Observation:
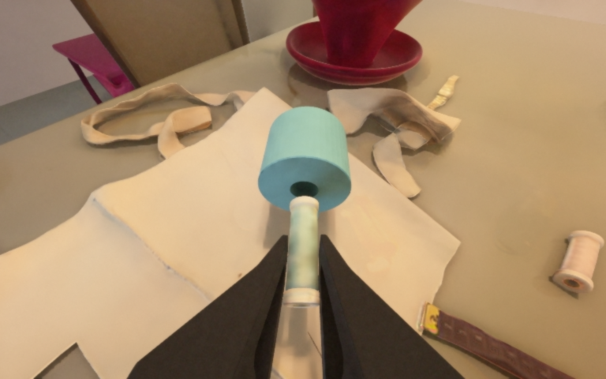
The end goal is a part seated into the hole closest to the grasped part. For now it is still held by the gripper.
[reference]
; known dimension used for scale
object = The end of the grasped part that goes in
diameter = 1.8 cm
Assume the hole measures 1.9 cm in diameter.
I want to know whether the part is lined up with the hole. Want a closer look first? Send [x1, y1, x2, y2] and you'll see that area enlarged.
[220, 150, 390, 320]
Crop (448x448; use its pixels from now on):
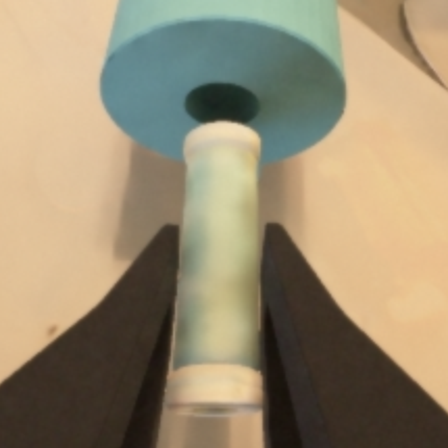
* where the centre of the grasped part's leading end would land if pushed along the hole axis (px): (224, 105)
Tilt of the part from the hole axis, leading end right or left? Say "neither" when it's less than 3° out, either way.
neither
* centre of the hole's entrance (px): (221, 106)
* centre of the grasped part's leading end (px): (222, 140)
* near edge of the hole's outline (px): (223, 82)
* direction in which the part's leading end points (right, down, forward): [0.03, -0.81, 0.58]
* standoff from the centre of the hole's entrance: 10.3 mm
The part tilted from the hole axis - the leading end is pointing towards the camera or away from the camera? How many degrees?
1.3° towards
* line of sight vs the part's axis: 58.3°
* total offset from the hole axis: 0.7 mm
